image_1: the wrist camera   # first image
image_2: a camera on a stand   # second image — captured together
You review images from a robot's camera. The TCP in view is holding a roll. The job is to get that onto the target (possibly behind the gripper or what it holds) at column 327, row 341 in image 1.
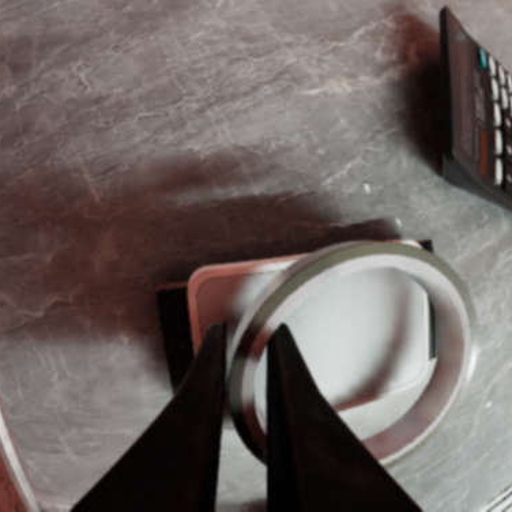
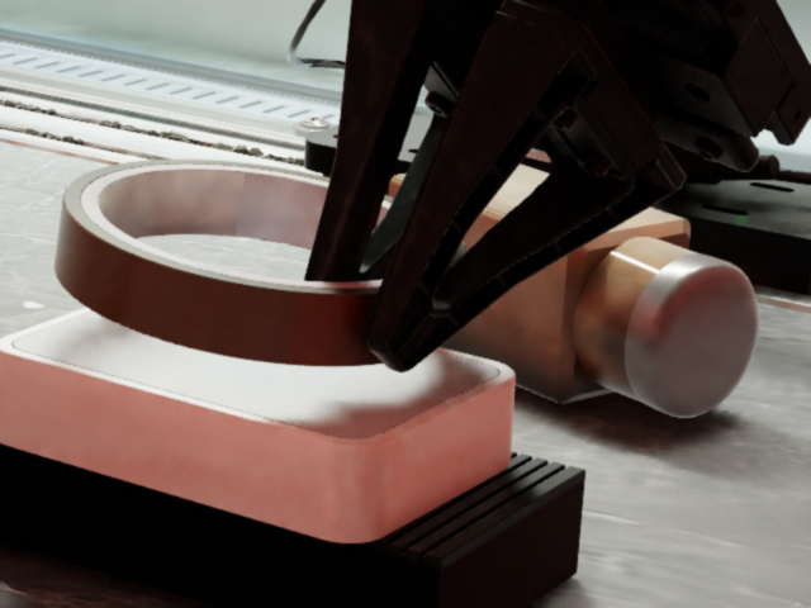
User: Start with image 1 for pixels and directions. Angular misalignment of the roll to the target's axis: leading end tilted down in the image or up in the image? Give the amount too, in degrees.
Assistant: 2 deg up
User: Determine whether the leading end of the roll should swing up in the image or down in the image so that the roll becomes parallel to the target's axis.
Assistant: down
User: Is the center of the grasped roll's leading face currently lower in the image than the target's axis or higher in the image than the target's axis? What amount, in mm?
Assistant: 6.1 mm lower
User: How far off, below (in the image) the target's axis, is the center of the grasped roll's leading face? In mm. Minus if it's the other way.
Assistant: 6.1
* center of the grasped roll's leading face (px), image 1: [354, 363]
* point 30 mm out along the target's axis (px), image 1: [363, 365]
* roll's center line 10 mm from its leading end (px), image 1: [364, 373]
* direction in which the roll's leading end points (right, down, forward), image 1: [0.00, 0.15, 0.99]
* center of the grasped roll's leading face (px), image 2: [256, 291]
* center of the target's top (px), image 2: [256, 356]
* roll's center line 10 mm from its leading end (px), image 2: [263, 249]
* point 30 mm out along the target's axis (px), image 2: [262, 226]
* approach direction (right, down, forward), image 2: [-0.06, 0.95, 0.29]
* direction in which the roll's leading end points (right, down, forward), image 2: [-0.16, 0.93, 0.32]
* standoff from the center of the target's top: 12.5 mm
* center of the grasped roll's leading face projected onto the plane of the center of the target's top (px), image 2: [254, 344]
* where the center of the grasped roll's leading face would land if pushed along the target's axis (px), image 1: [340, 353]
